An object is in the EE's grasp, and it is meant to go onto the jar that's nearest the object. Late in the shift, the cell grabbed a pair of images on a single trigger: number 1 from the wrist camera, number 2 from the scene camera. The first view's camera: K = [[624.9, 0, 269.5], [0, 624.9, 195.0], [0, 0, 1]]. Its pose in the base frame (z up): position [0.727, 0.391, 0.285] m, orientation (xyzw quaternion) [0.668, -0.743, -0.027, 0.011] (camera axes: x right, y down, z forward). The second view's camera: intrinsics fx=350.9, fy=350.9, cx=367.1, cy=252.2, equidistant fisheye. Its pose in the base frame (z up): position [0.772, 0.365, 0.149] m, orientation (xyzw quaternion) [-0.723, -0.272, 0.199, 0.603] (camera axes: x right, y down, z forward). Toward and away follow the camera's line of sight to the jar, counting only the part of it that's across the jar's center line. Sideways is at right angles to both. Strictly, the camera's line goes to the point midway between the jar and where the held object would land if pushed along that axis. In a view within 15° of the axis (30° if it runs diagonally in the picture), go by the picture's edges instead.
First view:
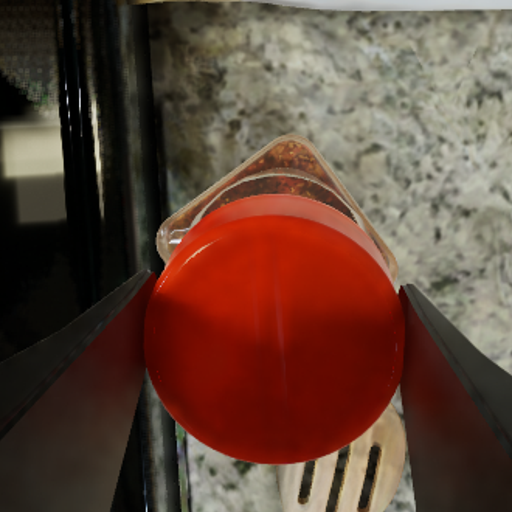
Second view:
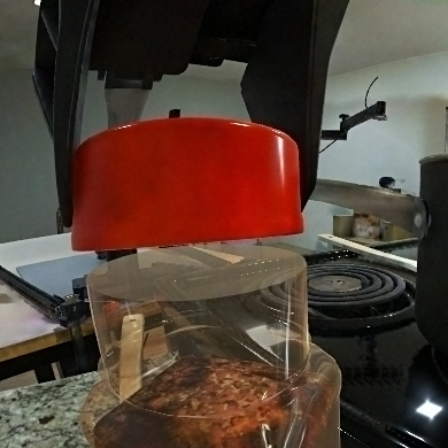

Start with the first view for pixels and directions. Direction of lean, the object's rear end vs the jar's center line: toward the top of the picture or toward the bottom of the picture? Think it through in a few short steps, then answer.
Leading end at (276, 309)
20 mm back along its center line: (274, 344)
If it were straight, that would be at (275, 331)
The difference has a component of 12.7 px toward the bottom of the picture
At about 4.69 px/mm, that's 12.7 / 4.69 = 2.7 mm
Its rear end leans asin(2.7 / 20) = 8° that way, so its leading end points toward the top of the picture
=> Down
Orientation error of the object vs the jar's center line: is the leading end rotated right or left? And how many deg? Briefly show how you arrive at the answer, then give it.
Leading end at (276, 309)
20 mm back along its center line: (274, 344)
If it were straight, that would be at (275, 331)
The difference has a component of 1.2 px left
At about 4.75 px/mm, that's 1.2 / 4.75 = 0.3 mm
Its rear end leans asin(0.3 / 20) = 1° that way, so its leading end points right
=> Right, 1°
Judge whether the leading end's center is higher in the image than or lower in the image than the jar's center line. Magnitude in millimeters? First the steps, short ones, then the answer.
Leading end at (276, 309), jar at (278, 278)
Gap along the axis ≈ 4.0 mm
Pushed straight on, it lands at (276, 305)
Its miss has a component of 26.7 px toward the bottom of the picture
Scale that way ≈ 3.99 px/mm
Offset = 26.7 / 3.99 = 6.7 mm
=> Lower, 6.7 mm
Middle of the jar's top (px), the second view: (195, 262)
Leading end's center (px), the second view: (188, 240)
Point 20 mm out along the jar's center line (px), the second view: (193, 172)
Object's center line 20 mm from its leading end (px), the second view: (185, 158)
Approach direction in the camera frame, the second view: [-0.04, 0.98, 0.19]
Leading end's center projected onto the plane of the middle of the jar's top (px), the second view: (189, 257)
